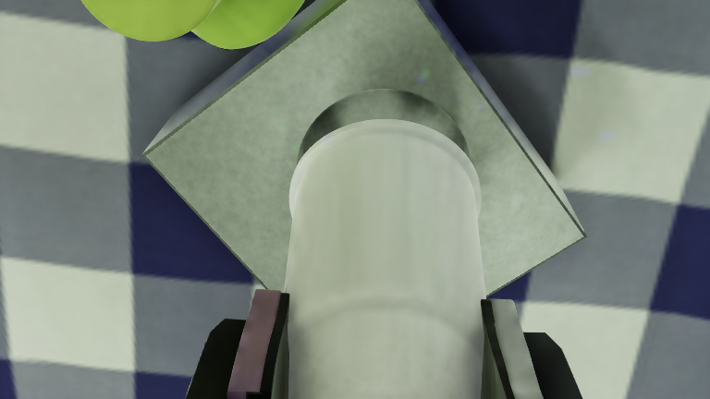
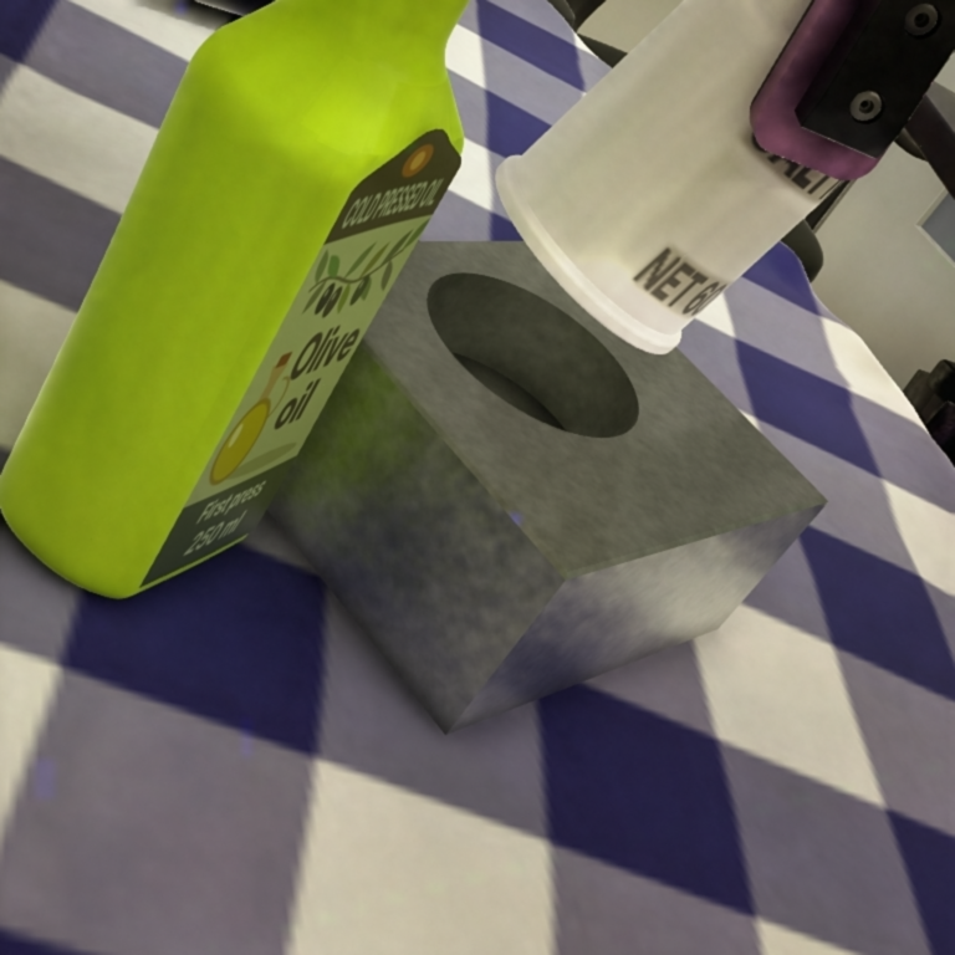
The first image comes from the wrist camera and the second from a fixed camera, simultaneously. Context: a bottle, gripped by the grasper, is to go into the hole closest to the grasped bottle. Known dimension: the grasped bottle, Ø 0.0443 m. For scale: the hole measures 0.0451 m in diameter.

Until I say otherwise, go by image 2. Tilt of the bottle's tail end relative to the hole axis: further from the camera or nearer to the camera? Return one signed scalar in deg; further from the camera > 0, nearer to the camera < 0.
+6

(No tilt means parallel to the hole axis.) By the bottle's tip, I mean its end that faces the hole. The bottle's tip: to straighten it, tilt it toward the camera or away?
Away, by 6°.

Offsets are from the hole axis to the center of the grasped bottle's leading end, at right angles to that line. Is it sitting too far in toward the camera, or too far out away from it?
Too far in toward the camera

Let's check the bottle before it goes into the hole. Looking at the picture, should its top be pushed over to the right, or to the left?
Left

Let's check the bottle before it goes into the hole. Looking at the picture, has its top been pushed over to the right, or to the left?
Right
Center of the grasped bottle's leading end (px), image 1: (384, 198)
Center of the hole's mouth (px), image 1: (383, 173)
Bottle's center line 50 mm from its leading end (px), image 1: (383, 367)
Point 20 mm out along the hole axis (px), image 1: (383, 205)
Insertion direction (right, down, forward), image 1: [0.03, -0.41, 0.91]
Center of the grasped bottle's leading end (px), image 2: (585, 258)
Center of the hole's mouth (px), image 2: (535, 352)
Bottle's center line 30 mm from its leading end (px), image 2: (711, 140)
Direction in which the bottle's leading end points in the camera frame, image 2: [-0.68, 0.61, 0.41]
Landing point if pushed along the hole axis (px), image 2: (524, 347)
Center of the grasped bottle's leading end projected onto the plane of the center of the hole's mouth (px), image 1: (384, 165)
